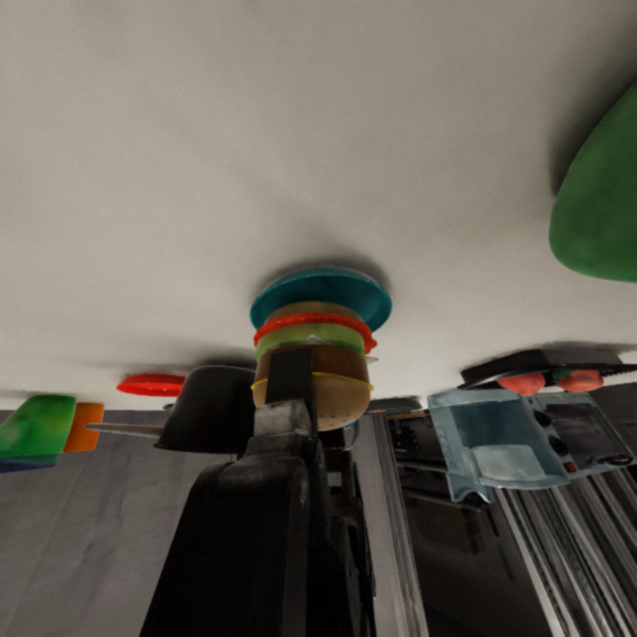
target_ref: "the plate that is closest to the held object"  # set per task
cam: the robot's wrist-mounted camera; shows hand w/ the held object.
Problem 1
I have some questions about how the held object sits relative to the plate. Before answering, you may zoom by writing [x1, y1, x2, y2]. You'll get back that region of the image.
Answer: [140, 190, 430, 480]
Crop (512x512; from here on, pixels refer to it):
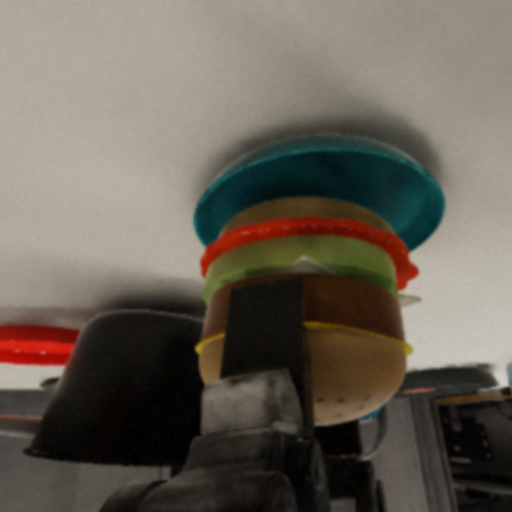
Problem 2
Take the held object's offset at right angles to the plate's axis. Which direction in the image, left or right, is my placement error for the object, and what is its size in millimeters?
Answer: Left, 4.6 mm
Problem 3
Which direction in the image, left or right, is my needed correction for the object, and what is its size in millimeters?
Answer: Right, 4.6 mm
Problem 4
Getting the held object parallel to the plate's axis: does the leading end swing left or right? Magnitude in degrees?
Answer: left, 5.1 degrees
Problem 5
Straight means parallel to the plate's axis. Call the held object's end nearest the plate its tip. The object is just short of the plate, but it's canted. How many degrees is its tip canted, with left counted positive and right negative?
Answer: -5.1°
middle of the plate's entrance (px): [320, 232]
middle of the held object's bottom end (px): [310, 246]
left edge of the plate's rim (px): [203, 241]
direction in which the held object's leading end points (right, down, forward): [0.02, -0.84, 0.54]
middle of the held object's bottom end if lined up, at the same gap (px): [321, 244]
